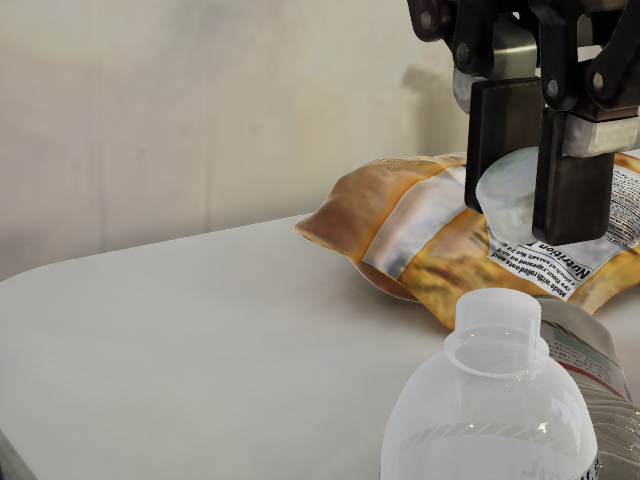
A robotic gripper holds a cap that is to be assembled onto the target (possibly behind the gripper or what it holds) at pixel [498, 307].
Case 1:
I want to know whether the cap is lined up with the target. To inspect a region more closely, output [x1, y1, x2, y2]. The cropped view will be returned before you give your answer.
[410, 140, 640, 370]
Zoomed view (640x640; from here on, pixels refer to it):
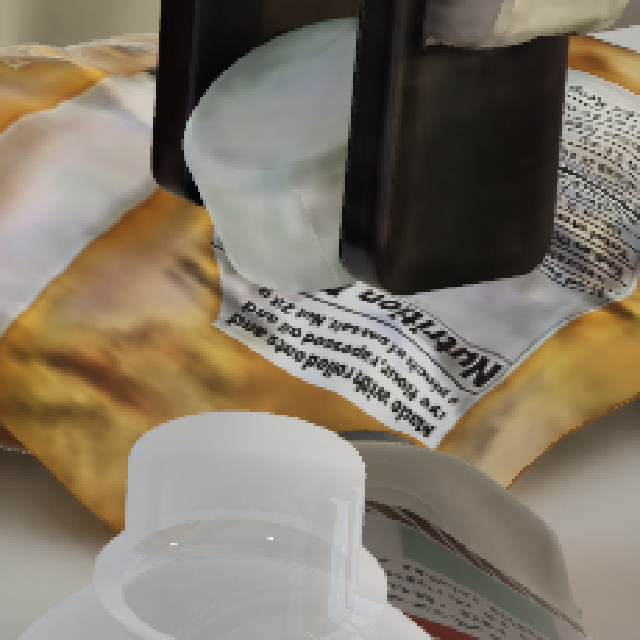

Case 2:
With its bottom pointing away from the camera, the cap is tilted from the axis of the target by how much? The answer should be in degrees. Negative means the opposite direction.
10

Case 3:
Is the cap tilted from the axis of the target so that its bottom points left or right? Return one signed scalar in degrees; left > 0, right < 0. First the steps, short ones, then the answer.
Bottom at (354, 204)
10 mm back along its center line: (320, 126)
If it were straight, that would be at (360, 113)
The difference has a component of 39.6 px left
At about 10.16 px/mm, that's 39.6 / 10.16 = 3.9 mm
Its rear end leans asin(3.9 / 10) = 23° that way, so its bottom points right
Answer: -23

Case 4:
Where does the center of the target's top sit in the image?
(247, 466)

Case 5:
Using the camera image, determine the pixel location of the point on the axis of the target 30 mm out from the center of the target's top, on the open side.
(264, 199)

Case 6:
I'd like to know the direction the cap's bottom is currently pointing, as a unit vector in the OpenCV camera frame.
[0.38, 0.77, 0.51]

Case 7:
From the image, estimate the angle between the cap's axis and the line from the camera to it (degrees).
58°

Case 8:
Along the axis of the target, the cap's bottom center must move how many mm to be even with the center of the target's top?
29.2 mm

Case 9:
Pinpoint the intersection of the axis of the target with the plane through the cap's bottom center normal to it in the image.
(263, 207)

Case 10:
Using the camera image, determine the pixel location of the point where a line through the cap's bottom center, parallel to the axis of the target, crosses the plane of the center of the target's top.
(336, 463)
